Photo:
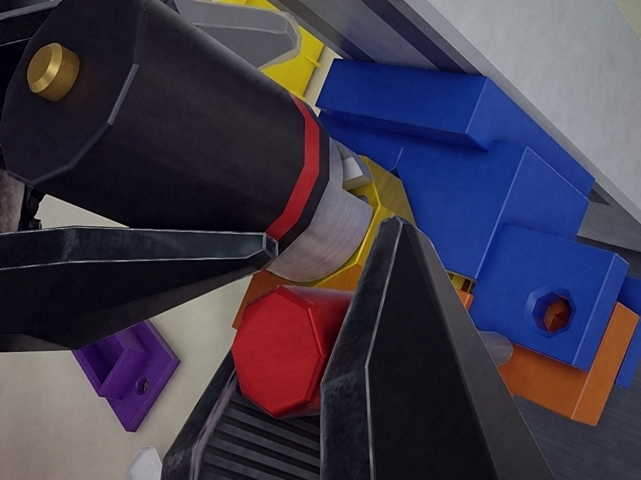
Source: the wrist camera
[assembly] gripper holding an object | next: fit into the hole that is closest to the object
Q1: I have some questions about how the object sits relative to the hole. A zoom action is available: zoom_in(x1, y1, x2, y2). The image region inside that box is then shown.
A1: zoom_in(420, 270, 630, 480)
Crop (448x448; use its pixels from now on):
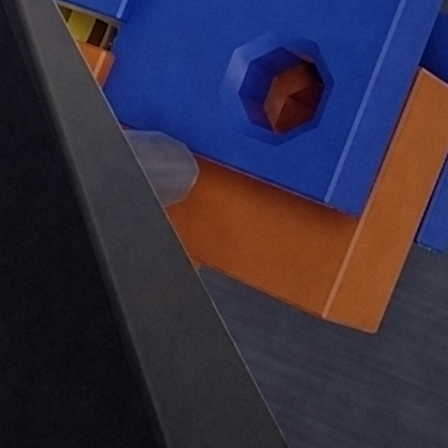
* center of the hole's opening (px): (275, 87)
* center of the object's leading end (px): (185, 170)
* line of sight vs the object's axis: 26°
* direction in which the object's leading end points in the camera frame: [0.63, 0.11, 0.77]
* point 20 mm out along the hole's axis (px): (173, 33)

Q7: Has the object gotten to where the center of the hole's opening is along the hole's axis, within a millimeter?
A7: no
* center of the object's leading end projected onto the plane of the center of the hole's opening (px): (215, 182)
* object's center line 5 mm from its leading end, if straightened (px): (159, 159)

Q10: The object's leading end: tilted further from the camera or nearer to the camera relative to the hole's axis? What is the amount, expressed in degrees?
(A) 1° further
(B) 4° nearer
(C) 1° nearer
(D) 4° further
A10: D

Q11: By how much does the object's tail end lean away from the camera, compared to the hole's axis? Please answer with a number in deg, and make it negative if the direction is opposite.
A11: -4

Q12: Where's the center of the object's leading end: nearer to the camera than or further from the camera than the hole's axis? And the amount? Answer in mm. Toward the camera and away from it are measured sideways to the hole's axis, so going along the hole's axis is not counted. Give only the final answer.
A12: 1.3 mm further

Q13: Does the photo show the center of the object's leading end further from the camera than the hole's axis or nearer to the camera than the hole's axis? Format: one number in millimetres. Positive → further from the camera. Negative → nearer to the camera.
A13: 1.3
